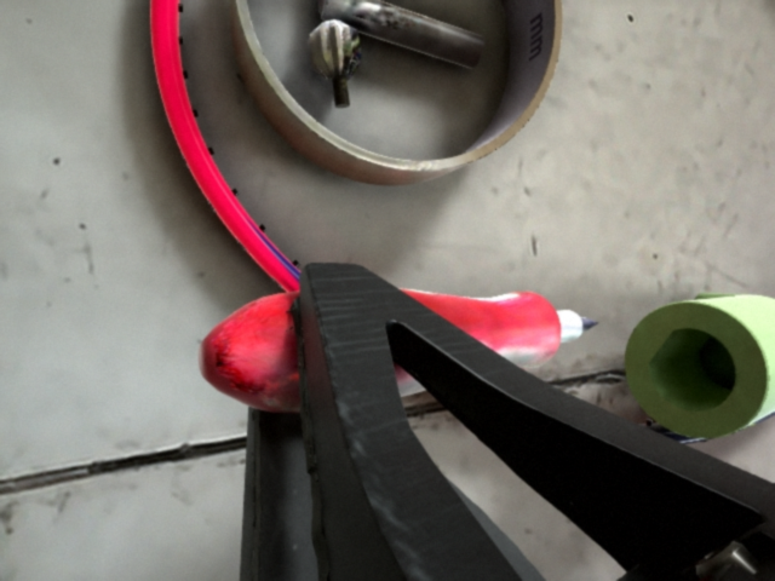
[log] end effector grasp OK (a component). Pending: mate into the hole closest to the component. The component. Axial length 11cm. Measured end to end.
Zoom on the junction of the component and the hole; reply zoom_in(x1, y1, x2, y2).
zoom_in(325, 80, 775, 530)
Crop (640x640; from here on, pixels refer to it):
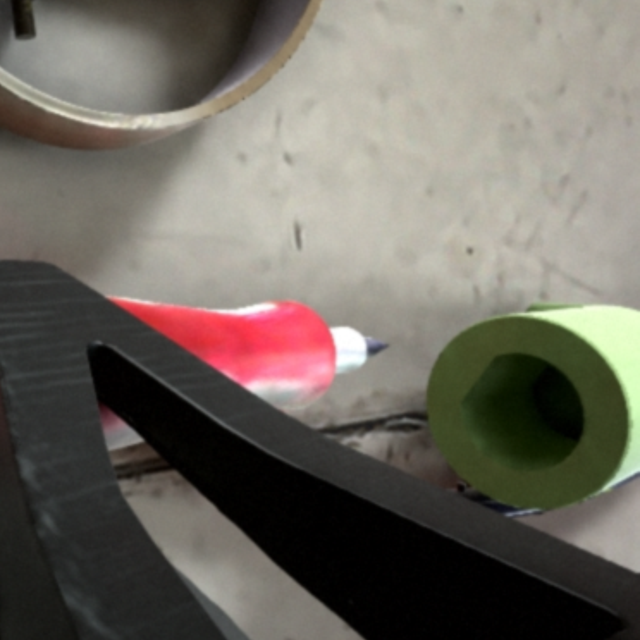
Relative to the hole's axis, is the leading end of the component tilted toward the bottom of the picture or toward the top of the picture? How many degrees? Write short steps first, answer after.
Leading end at (389, 345)
50 mm back along its center line: (217, 361)
If it were straight, that would be at (217, 368)
The difference has a component of 7.0 px toward the top of the picture
At about 6.68 px/mm, that's 7.0 / 6.68 = 1.0 mm
Its tail end leans asin(1.0 / 50) = 1° that way, so its leading end points toward the bottom of the picture
Answer: 1° down
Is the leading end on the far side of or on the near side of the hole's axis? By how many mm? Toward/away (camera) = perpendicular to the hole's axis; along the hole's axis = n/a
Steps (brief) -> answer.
Leading end at (389, 345), hole at (518, 411)
Gap along the axis ≈ 10.1 mm
Pushed straight in, it lands at (416, 342)
Its miss has a component of 79.6 px to the far side
Scale that way ≈ 5.18 px/mm
Offset = 79.6 / 5.18 = 15.4 mm
Answer: 15.4 mm to the far side
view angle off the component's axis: 29°
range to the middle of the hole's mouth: 16.8 cm
